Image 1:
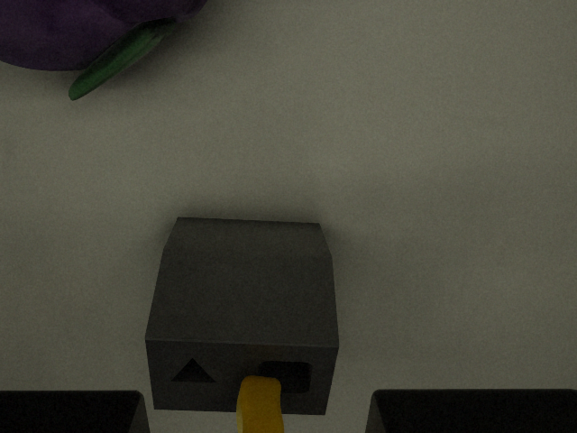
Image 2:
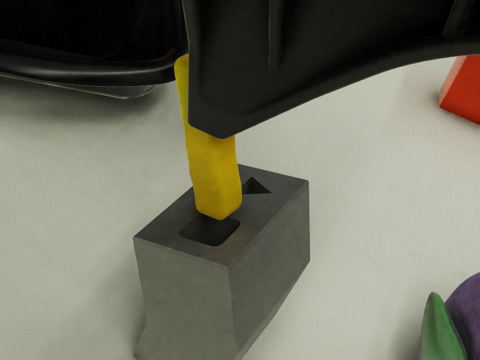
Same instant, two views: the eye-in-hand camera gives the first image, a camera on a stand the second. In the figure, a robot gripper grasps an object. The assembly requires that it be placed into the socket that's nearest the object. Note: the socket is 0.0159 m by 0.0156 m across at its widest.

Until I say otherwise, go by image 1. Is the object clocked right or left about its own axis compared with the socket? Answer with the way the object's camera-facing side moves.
Right

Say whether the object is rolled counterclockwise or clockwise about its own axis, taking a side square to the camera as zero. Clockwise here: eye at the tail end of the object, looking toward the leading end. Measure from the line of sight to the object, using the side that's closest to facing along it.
Clockwise

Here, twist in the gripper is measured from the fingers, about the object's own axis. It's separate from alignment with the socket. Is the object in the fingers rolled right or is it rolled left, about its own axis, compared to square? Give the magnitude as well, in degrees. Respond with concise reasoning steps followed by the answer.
Across its leading end, its midline runs from (241, 382) to (277, 385)
Square in the fingers, that would run from (241, 384) to (277, 383)
So it's rolled about 10° right
Final answer: Right, 10°

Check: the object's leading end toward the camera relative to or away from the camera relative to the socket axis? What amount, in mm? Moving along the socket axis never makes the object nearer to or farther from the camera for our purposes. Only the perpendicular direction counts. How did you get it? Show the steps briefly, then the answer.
Image 1: leading end at (259, 383), socket at (284, 377)
Image 2: leading end at (219, 211), socket at (209, 228)
Let g be the gap along the axis, d the offset away from image 1's camera, and s the offset to the right in image 1
s ≈ -7.2 mm
In image 1 it looks 1.8 mm out along the axis: 0.83 g + 0.56 d + 0.01 s = 1.8
In image 2 it looks 3.6 mm across the axis (right is positive): -0.83 d - 0.56 s = 3.6
Solving: g = 1.9 mm, d = 0.5 mm
Final answer: Away, 0.5 mm
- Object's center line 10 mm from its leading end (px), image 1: (259, 415)
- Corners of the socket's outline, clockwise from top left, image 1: (259, 360), (313, 362), (308, 393), (256, 392)
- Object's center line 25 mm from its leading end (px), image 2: (211, 143)
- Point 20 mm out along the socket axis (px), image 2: (204, 173)
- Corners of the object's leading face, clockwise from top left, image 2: (196, 214), (216, 198), (242, 208), (222, 224)
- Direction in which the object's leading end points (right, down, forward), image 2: [0.08, 0.85, 0.52]
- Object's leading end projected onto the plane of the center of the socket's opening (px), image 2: (219, 216)
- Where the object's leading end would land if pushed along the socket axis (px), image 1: (259, 378)
